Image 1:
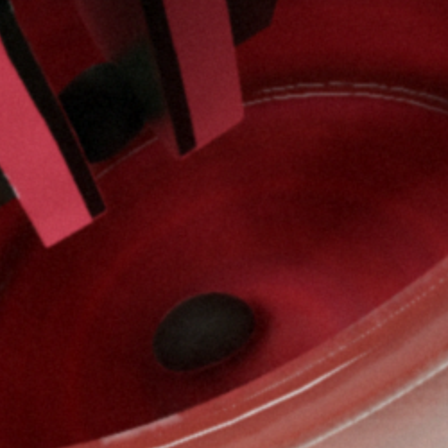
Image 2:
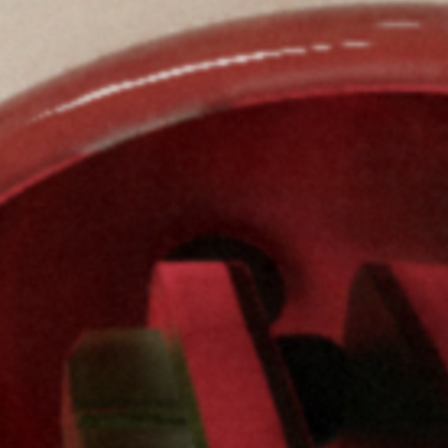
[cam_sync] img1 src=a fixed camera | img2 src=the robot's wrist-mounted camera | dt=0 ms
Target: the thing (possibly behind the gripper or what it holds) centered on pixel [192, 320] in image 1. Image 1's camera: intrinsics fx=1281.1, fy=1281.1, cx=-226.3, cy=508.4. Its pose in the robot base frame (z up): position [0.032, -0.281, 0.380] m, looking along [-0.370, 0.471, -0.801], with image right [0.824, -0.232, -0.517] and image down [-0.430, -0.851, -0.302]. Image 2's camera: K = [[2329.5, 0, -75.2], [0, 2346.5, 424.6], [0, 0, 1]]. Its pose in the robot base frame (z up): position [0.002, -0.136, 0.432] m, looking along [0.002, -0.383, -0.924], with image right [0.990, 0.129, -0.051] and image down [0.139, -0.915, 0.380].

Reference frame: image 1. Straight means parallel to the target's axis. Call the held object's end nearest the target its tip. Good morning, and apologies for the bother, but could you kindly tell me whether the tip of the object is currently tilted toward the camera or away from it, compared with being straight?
Away

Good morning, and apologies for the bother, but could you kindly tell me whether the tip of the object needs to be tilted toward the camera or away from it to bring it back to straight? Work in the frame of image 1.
Toward

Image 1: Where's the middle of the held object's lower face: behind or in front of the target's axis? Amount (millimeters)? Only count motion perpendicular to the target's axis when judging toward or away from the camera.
5.5 mm behind

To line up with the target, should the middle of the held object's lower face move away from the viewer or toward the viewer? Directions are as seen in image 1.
toward
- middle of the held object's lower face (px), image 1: (102, 123)
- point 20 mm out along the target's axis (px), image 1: (144, 242)
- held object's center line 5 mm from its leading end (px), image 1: (88, 98)
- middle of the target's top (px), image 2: (217, 294)
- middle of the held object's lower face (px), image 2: (287, 379)
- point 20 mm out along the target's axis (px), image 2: (233, 377)
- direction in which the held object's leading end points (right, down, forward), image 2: [0.04, -0.46, 0.89]
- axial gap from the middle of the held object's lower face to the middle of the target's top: 34.1 mm
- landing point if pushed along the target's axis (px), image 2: (251, 236)
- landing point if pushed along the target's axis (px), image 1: (189, 276)
